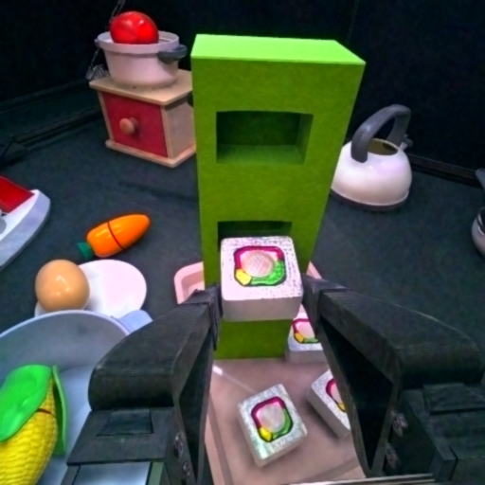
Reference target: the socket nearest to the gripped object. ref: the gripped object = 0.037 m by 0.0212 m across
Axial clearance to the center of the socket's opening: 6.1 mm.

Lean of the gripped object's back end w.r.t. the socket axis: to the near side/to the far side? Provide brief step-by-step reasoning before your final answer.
Leading end at (255, 249)
30 mm back along its center line: (260, 296)
If it were straight, that would be at (260, 293)
The difference has a component of 3.1 px to the far side
At about 1.28 px/mm, that's 3.1 / 1.28 = 2.4 mm
Its back end leans asin(2.4 / 30) = 5° that way, so its leading end points to the near side
Answer: far side

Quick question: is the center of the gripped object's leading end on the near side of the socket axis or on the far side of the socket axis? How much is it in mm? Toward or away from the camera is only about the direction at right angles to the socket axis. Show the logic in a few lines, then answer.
Leading end at (255, 249), socket at (253, 237)
Gap along the axis ≈ 6.1 mm
Pushed straight in, it lands at (254, 241)
Its miss has a component of 4.3 px to the far side
Scale that way ≈ 1.32 px/mm
Offset = 4.3 / 1.32 = 3.3 mm
Answer: far side, 3.3 mm

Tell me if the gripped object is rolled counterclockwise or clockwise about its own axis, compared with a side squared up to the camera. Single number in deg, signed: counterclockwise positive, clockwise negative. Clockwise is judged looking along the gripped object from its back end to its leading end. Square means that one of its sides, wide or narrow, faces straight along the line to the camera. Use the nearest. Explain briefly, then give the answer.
Across its leading end, its midline runs from (222, 250) to (288, 248)
Square to the camera, that would run from (222, 253) to (288, 245)
So it's rolled about 7° clockwise
Answer: -7

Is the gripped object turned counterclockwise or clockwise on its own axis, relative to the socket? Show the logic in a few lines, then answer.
Across its leading end, its midline runs from (222, 250) to (288, 248)
Matched to the socket, that would run from (222, 249) to (287, 249)
So it's rolled about 2° counterclockwise
Answer: counterclockwise

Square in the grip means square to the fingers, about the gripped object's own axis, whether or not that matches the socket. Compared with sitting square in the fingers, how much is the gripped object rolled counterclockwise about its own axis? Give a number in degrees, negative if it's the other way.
-2
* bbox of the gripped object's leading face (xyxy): [221, 235, 290, 262]
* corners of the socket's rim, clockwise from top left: (217, 220), (292, 220), (286, 252), (217, 253)
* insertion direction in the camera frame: [-0.06, -0.68, 0.73]
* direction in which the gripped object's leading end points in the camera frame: [-0.06, -0.74, 0.67]
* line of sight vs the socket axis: 42°
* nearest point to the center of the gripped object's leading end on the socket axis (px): (254, 245)
